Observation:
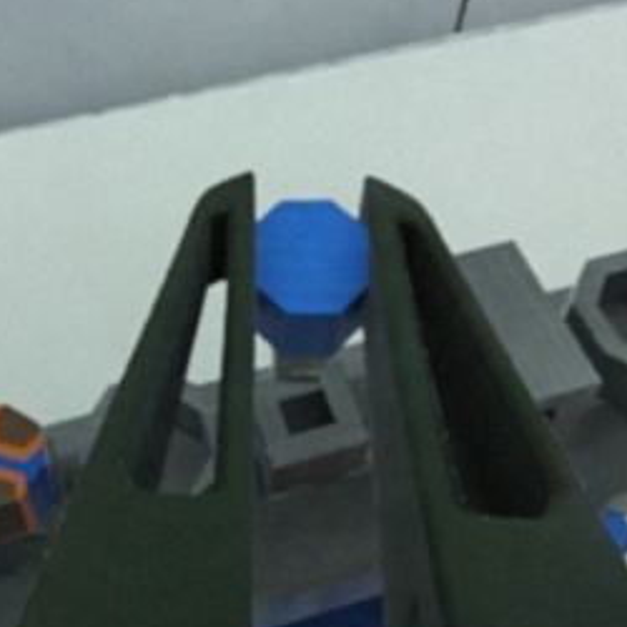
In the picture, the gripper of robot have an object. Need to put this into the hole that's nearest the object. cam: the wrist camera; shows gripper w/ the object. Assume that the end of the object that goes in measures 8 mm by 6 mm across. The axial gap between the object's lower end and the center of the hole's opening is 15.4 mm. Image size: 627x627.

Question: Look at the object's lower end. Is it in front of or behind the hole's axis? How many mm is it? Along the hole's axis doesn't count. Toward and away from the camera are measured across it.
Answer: Behind, 0.5 mm
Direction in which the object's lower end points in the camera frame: [0.06, 0.56, 0.82]
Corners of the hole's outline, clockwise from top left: (276, 400), (323, 387), (337, 423), (289, 436)
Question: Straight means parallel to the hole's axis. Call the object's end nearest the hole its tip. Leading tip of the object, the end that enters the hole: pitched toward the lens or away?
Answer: Away
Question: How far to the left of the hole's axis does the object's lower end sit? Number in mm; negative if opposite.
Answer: 2.7
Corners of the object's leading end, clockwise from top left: (271, 346), (319, 346), (322, 383), (272, 383)
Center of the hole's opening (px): (306, 411)
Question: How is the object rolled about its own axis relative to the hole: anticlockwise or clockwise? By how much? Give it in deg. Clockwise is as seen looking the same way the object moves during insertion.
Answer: Clockwise, 17 degrees
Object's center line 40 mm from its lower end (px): (308, 261)
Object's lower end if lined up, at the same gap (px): (312, 370)
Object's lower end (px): (296, 364)
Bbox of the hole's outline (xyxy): [276, 387, 337, 436]
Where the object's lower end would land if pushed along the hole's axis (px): (291, 406)
